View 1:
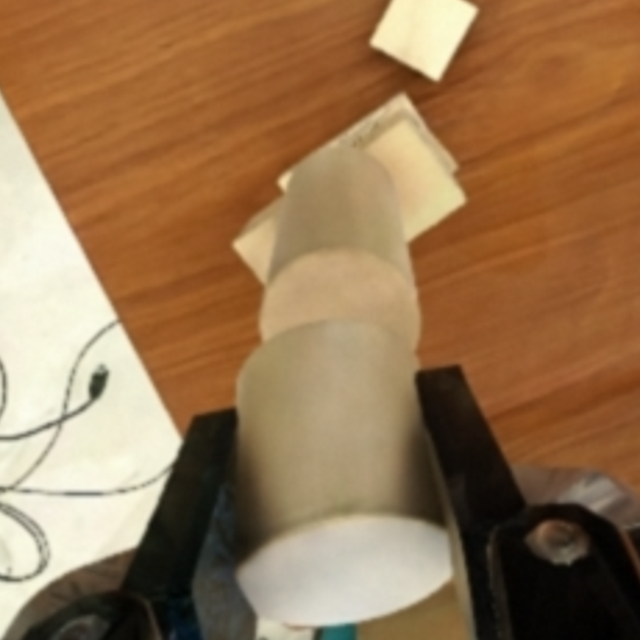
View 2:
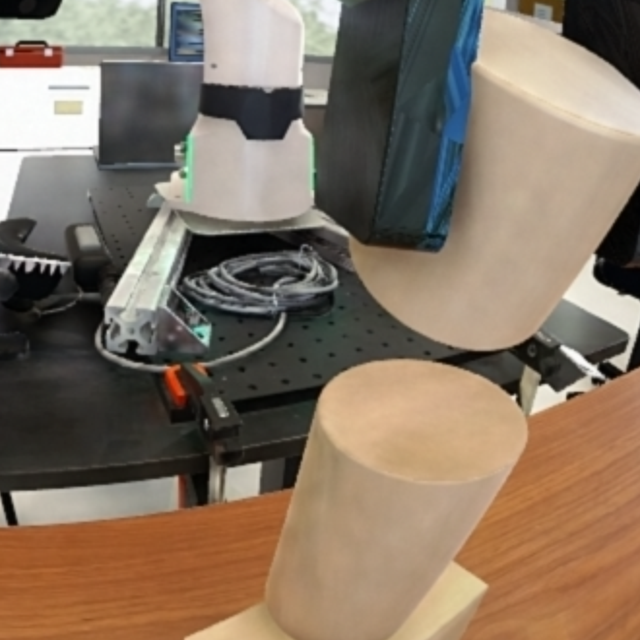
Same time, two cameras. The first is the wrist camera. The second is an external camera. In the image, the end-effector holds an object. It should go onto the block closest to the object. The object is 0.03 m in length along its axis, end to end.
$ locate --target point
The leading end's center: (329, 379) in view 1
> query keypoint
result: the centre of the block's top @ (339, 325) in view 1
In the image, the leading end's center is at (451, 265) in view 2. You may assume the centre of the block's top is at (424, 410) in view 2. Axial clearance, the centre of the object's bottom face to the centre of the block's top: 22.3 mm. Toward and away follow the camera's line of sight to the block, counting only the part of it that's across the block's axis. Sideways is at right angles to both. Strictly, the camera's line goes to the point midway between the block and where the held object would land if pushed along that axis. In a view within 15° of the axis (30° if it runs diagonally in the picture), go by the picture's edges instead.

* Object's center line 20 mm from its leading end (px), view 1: (341, 500)
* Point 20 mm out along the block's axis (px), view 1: (330, 376)
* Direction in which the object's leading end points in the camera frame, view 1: [-0.14, -0.61, 0.78]
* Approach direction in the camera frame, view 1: [0.01, -0.25, 0.97]
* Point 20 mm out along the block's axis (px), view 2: (450, 283)
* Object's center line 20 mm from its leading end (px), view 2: (517, 138)
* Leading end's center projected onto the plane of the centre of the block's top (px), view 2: (423, 407)
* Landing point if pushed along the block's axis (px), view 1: (339, 321)

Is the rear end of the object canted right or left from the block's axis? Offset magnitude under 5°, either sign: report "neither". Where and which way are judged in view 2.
Right

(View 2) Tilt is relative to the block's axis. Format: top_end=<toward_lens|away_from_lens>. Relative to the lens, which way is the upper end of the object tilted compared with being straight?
top_end=toward_lens

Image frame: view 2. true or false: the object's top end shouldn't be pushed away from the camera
false
